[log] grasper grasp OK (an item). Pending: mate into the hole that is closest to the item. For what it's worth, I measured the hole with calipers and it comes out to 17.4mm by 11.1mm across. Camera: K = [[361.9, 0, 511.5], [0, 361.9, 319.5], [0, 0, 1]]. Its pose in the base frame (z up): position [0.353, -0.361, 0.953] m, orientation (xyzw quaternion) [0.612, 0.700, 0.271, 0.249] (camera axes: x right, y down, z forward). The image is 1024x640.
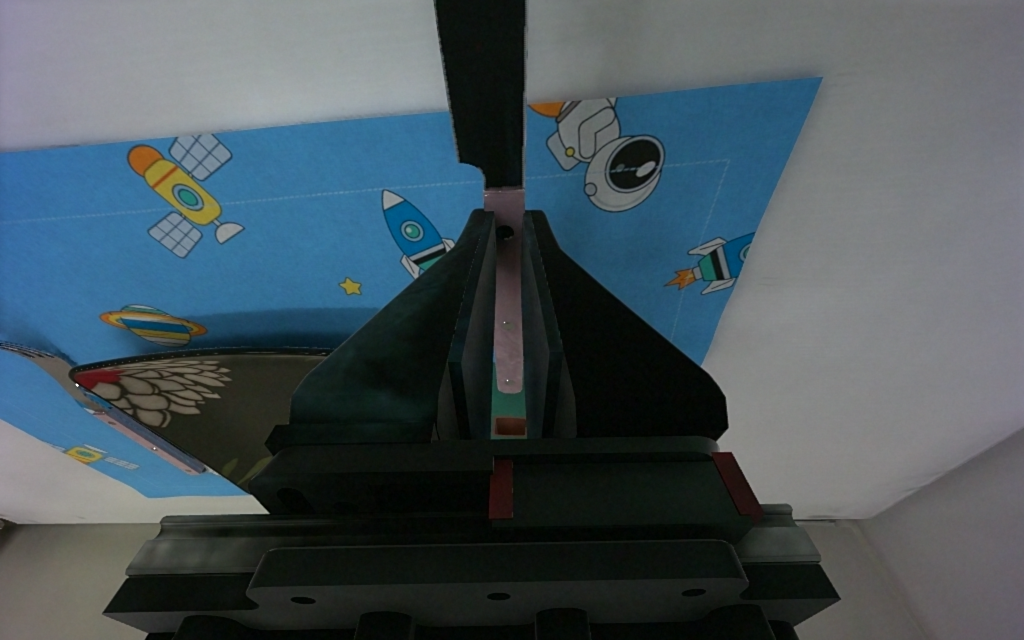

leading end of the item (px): (510, 388)
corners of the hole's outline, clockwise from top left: (496, 417), (525, 418), (525, 435), (494, 434)
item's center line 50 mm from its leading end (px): (508, 331)
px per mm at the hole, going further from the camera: 1.6
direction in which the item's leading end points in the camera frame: [0.01, 0.63, 0.78]
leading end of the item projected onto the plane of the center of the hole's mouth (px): (511, 418)
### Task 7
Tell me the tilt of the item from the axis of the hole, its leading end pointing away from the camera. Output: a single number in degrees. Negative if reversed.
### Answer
8
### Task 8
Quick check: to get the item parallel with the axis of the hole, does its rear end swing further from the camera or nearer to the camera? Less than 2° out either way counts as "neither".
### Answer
further
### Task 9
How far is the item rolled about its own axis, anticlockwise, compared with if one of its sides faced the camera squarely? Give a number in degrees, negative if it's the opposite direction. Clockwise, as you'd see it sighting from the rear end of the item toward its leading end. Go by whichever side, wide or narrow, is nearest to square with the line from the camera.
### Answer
-4
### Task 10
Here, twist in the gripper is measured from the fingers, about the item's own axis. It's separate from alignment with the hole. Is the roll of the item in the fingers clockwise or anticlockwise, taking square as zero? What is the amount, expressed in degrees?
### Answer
clockwise, 3°
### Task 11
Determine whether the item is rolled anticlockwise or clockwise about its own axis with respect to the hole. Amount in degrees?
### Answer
anticlockwise, 1°
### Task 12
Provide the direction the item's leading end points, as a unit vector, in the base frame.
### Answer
[0.98, 0.14, -0.14]
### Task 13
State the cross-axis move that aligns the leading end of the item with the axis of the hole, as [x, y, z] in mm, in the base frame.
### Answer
[0.1, -0.6, 5.3]
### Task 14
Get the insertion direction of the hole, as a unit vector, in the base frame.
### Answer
[0.99, 0.15, 0.00]
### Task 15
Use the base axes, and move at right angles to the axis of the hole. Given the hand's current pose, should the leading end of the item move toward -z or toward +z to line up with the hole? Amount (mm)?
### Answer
+z, 5.3 mm
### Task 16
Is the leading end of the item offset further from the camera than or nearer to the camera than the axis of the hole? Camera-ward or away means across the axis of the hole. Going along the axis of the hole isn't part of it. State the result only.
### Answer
further
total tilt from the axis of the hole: 8°
